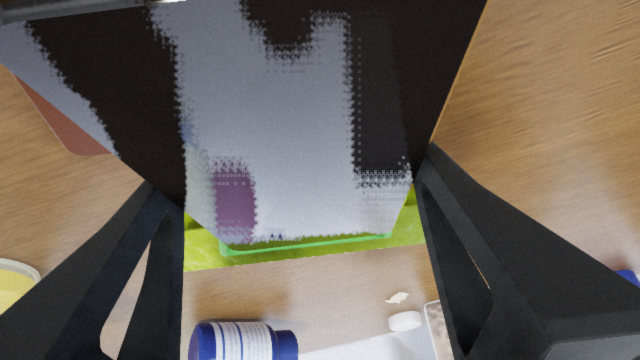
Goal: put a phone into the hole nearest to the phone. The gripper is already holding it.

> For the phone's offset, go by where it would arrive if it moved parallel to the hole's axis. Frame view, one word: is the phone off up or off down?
up
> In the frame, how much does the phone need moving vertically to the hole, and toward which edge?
1.0 mm, toward the bottom edge
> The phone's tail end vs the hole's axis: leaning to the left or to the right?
left
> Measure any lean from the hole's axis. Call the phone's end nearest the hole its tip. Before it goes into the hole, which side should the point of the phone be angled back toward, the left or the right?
It should be angled back toward the left.
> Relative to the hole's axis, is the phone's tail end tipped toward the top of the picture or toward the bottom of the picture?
up
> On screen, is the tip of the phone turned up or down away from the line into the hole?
down
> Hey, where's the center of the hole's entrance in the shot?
(307, 236)
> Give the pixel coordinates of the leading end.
(312, 234)
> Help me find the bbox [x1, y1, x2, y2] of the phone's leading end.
[241, 218, 382, 251]
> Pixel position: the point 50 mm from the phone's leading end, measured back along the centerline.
(301, 202)
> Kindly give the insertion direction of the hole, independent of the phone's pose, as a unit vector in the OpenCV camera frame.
[-0.10, 0.08, 0.99]
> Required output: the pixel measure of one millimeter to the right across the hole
2.1
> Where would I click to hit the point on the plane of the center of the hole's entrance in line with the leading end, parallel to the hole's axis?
(311, 234)
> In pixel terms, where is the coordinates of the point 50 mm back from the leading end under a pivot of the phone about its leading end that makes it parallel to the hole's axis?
(324, 240)
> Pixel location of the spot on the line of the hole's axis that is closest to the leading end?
(307, 236)
